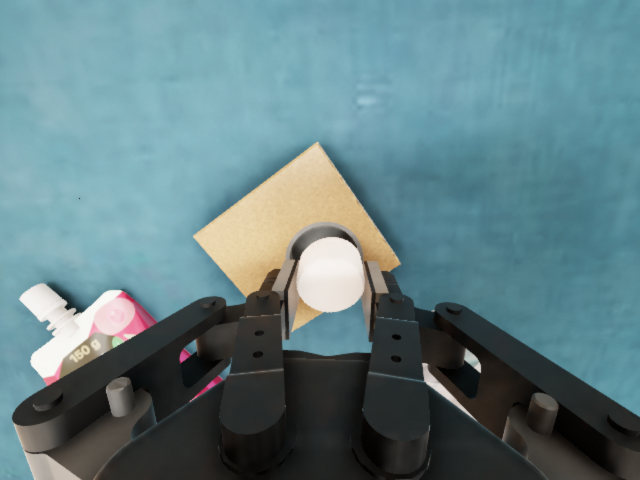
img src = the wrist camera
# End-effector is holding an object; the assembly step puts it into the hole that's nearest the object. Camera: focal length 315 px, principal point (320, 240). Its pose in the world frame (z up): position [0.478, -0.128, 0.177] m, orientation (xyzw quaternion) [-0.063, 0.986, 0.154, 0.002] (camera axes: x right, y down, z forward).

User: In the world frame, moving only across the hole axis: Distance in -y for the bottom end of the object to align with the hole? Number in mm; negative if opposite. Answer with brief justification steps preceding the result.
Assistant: Move right ≈ -3.3 mm, along [-0.99, -0.12, 0.00]
Move away from the camera ≈ -0.3 mm, along [-0.12, 0.99, 0.00]
y: -3.3 × -0.12 + -0.3 × 0.99 = 0.1 mm
So: -0.1
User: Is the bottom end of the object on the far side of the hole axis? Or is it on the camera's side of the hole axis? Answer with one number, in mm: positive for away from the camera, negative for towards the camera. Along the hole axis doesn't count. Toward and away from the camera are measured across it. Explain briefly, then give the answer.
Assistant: Leading end at (330, 263), hole at (324, 259)
Gap along the axis ≈ 5.9 mm
Pushed straight in, it lands at (330, 259)
Its miss has a component of 0.6 px away from the camera
Scale that way ≈ 1.73 px/mm
Offset = 0.6 / 1.73 = 0.3 mm
So: 0.3
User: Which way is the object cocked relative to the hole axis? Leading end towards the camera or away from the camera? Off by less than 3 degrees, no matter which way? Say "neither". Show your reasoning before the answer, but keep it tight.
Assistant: If it were straight, the object would be seen about 22° from end-on
It's seen about 32° from end-on
Its tail end leans 32 - 22 = 10° away from the camera, so its leading end points towards the camera
So: Towards
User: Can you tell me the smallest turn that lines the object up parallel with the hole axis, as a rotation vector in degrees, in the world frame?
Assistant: [10, 1, 0]
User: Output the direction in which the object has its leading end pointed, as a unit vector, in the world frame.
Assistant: [0.01, -0.18, -0.98]
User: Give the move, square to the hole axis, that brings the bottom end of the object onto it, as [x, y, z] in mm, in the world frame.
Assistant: [3.3, 0.1, 0.0]
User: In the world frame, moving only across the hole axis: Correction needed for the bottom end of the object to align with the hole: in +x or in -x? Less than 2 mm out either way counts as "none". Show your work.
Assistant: Move right ≈ -3.3 mm, along [-0.99, -0.12, 0.00]
Move away from the camera ≈ -0.3 mm, along [-0.12, 0.99, 0.00]
x: -3.3 × -0.99 + -0.3 × -0.12 = 3.3 mm
So: +x
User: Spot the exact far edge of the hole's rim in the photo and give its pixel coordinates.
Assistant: (324, 290)
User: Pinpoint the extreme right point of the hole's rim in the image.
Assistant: (359, 259)
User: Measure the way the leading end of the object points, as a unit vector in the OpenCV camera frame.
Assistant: [0.04, -0.47, 0.88]
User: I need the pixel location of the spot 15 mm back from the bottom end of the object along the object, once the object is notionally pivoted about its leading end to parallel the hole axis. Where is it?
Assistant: (330, 275)
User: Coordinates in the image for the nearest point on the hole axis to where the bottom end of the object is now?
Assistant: (324, 263)
